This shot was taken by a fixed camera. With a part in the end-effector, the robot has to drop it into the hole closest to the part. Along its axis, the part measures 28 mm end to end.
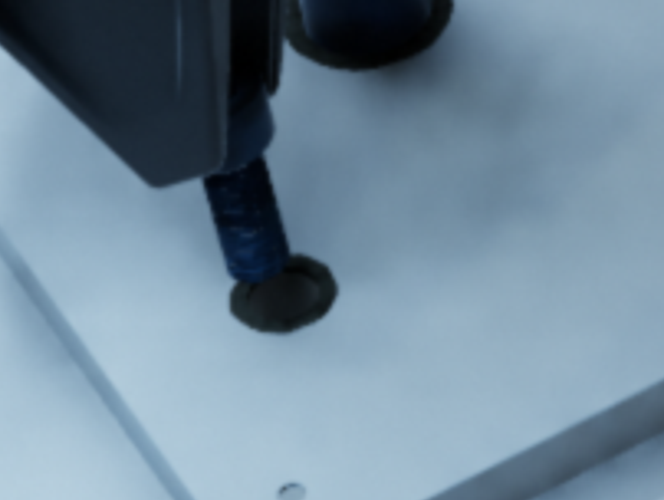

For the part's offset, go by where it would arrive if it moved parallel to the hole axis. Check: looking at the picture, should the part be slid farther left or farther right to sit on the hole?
Farther right

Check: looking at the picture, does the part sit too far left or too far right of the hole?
Too far left

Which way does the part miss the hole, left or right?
left

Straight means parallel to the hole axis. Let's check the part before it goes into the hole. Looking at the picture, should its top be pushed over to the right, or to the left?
Right

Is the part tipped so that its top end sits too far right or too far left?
left

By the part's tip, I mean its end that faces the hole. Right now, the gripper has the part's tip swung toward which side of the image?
Right

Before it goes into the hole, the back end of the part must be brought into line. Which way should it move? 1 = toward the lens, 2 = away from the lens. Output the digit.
1

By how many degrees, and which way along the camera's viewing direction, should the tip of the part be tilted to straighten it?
7° away from the camera
